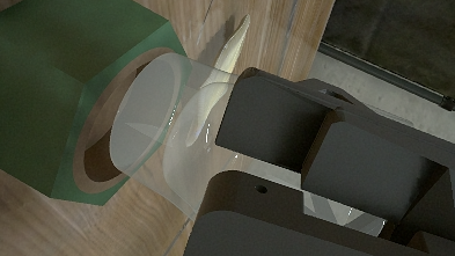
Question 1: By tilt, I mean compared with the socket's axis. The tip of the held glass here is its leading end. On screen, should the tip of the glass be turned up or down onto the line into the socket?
up
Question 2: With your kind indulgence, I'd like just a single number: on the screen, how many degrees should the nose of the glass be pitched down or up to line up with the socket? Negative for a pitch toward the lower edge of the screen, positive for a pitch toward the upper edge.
+4°
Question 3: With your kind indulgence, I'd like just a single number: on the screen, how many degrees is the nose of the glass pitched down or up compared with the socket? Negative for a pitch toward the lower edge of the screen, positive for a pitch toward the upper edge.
-4°
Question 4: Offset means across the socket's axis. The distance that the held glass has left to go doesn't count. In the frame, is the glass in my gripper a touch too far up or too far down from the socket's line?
up
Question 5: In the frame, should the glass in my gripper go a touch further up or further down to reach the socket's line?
down
